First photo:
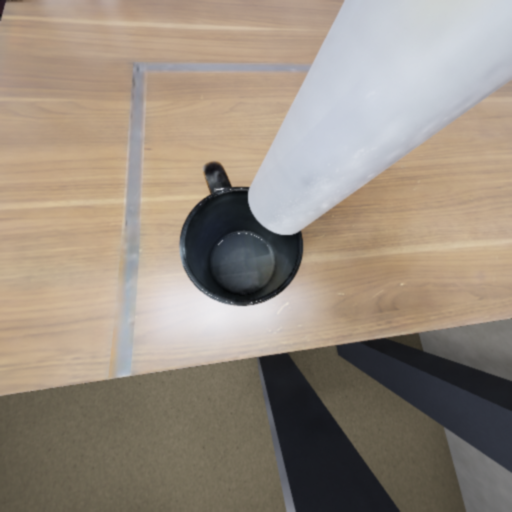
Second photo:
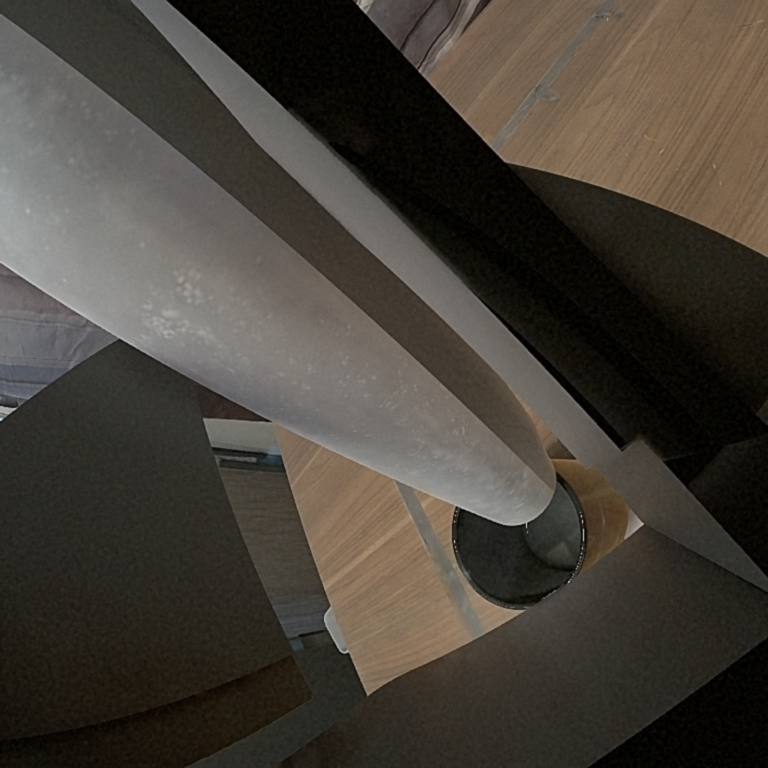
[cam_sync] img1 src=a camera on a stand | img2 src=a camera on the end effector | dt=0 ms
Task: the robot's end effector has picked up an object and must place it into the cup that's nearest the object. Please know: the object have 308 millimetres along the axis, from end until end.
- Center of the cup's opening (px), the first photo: [243, 241]
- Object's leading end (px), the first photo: [278, 205]
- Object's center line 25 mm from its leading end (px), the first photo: [300, 179]
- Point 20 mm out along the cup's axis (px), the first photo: [243, 232]
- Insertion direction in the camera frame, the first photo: [-0.08, 0.20, 0.98]
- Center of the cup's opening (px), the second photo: [512, 536]
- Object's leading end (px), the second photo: [515, 483]
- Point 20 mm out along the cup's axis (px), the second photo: [493, 541]
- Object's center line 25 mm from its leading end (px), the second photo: [500, 472]
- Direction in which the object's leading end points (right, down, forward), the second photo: [0.57, 0.43, 0.70]
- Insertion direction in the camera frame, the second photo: [0.74, 0.17, 0.65]
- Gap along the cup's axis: 14 mm
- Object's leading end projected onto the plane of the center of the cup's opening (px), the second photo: [527, 482]
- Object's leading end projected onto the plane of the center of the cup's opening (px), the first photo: [274, 214]

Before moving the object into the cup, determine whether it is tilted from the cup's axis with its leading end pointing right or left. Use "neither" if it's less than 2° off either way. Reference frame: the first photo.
Left

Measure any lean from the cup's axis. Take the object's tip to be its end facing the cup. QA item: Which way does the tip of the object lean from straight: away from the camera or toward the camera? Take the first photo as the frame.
The tip leans 11.0° toward the camera.

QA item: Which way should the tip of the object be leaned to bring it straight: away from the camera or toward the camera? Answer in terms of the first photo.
The tip should be leaned 11.0° away from the camera.

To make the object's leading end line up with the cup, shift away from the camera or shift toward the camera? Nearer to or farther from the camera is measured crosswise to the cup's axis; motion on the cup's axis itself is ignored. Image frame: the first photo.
Toward

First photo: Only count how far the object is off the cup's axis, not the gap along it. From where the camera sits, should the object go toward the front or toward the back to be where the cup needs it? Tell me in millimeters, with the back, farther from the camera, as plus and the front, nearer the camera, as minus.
-27 mm

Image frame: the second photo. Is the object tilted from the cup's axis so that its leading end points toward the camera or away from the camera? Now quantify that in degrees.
14.3° away

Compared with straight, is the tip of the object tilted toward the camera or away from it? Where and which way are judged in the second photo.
The tip is tilted 14.3° away from the camera.

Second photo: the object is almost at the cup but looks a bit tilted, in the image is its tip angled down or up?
its tip is angled down.
